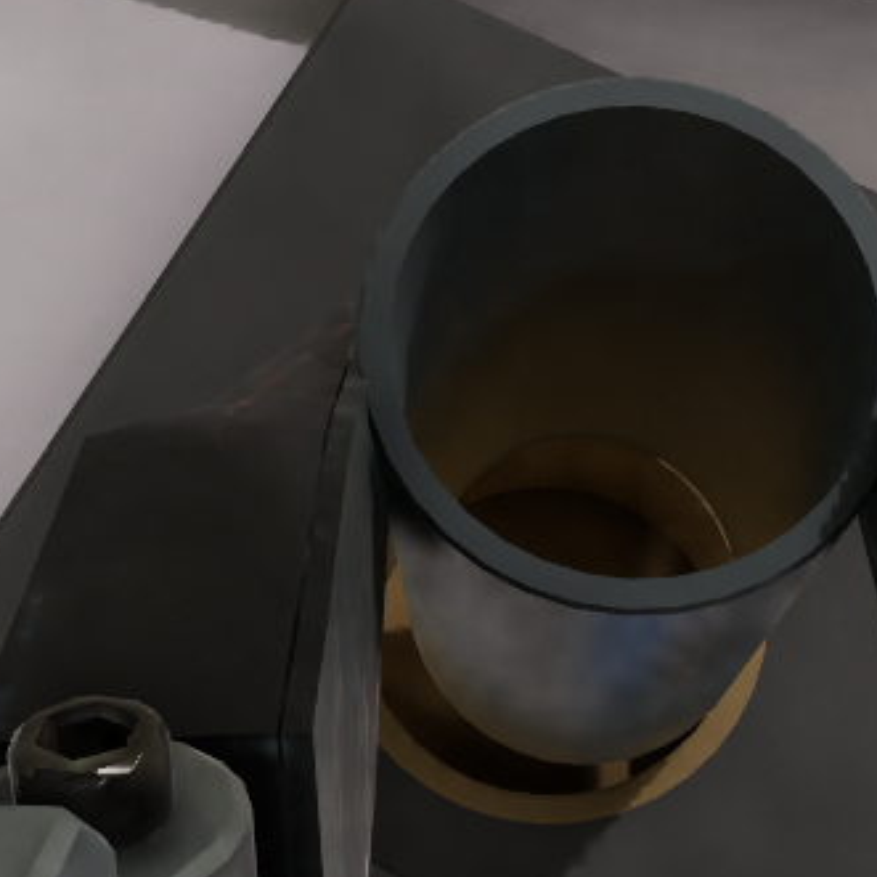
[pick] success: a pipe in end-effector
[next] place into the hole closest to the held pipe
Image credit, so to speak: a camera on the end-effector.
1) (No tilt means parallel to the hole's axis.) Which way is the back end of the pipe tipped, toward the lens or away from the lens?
Toward the lens
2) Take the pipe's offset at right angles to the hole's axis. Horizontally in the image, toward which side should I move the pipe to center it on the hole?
The left.
